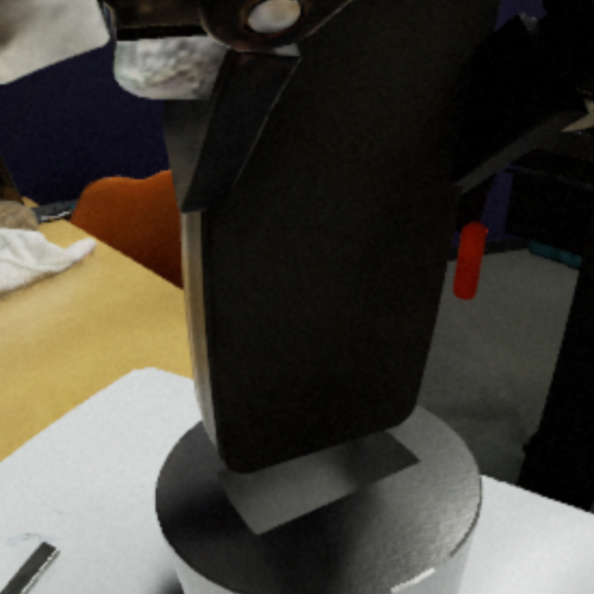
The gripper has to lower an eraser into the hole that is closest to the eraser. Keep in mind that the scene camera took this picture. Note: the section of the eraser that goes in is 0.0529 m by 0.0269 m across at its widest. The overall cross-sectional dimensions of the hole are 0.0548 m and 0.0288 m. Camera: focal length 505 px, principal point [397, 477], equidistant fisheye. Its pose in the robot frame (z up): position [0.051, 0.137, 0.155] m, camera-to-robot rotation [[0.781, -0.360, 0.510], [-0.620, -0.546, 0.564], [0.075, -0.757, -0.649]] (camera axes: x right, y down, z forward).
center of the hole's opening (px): [317, 467]
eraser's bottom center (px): [304, 420]
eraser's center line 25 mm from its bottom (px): [308, 334]
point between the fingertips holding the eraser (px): [322, 159]
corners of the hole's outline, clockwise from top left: [211, 474], [366, 414], [422, 460], [255, 537]
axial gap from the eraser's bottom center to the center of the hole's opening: 19 mm
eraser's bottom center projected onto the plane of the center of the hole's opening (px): [307, 475]
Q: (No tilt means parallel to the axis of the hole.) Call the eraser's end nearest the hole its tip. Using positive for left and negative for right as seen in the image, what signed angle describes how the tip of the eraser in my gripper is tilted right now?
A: 3.2°
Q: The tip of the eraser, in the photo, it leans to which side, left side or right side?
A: left
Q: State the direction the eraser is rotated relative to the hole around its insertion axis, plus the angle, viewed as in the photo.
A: clockwise, 4.1°
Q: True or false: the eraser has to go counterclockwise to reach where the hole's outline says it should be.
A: True.
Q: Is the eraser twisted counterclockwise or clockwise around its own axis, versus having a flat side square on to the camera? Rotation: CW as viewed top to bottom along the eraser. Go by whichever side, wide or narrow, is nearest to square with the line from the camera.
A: counterclockwise
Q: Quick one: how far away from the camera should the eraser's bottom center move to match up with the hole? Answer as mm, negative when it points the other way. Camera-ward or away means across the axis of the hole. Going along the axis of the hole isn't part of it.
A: +4
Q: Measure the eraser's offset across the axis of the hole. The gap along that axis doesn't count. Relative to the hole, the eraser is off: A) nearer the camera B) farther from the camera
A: A
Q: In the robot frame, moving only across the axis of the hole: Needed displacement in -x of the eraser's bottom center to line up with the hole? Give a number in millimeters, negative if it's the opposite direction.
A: -4
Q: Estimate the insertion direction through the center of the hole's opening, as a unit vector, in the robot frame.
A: [0.00, 0.00, -1.00]
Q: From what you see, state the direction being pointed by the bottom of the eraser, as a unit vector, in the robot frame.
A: [-0.01, 0.09, -1.00]
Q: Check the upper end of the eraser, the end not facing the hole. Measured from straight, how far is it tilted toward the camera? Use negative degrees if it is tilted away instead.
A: 4.4°
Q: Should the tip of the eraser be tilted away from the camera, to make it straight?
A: No
